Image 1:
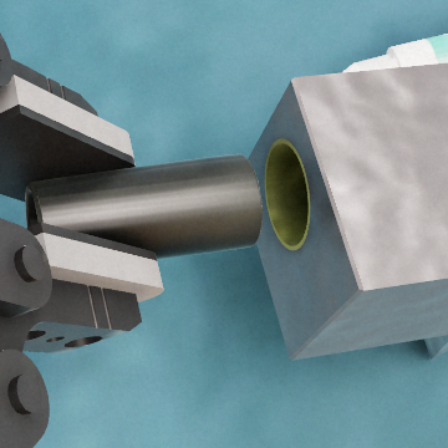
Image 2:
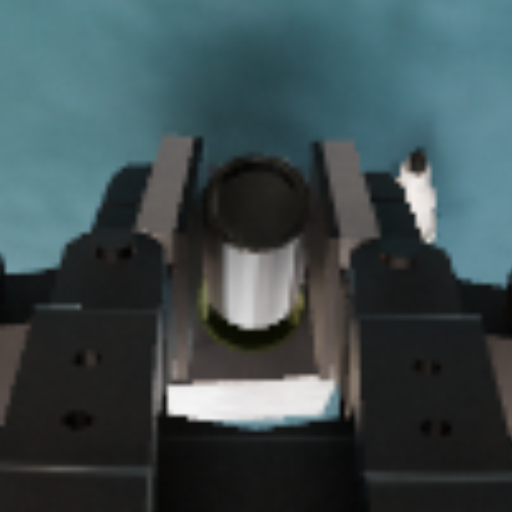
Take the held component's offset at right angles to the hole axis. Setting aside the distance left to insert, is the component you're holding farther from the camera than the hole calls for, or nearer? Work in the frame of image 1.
Farther
